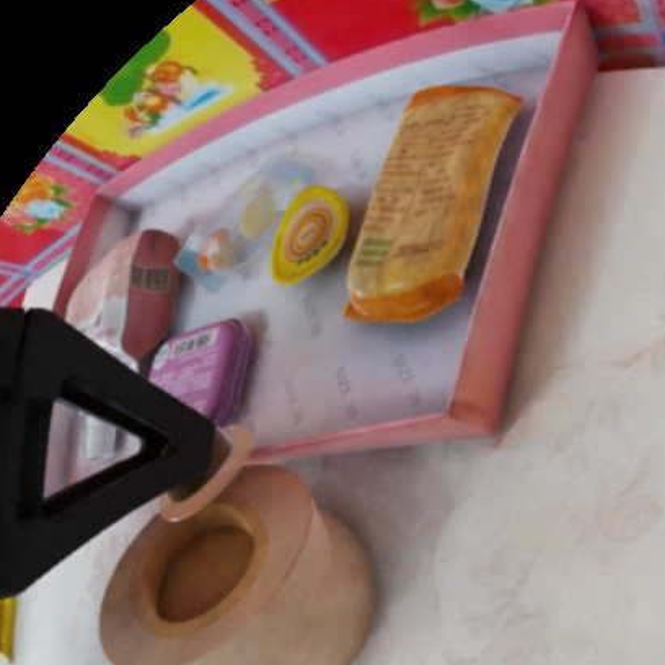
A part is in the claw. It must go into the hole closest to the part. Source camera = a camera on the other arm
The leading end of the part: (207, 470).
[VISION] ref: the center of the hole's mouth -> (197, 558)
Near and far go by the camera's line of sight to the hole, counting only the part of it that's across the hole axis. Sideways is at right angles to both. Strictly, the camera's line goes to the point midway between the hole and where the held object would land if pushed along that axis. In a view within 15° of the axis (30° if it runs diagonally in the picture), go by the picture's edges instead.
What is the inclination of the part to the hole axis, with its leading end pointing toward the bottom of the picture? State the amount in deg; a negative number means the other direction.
-9
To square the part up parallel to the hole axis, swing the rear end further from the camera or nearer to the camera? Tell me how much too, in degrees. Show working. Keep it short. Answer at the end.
If it were straight, the part would be seen about 61° from end-on
It's seen about 70° from end-on
Its rear end leans 70 - 61 = 9° further from the camera, so its leading end points nearer to the camera
So: Nearer, 9°
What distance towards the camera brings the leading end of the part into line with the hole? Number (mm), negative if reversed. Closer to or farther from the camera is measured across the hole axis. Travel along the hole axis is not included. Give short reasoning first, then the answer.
Leading end at (207, 470), hole at (197, 558)
Gap along the axis ≈ 10.4 mm
Pushed straight in, it lands at (218, 493)
Its miss has a component of 37.8 px further from the camera
Scale that way ≈ 1.57 px/mm
Offset = 37.8 / 1.57 = 24.1 mm
So: 24.1
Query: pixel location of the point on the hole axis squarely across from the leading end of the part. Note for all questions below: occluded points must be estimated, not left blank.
(182, 535)
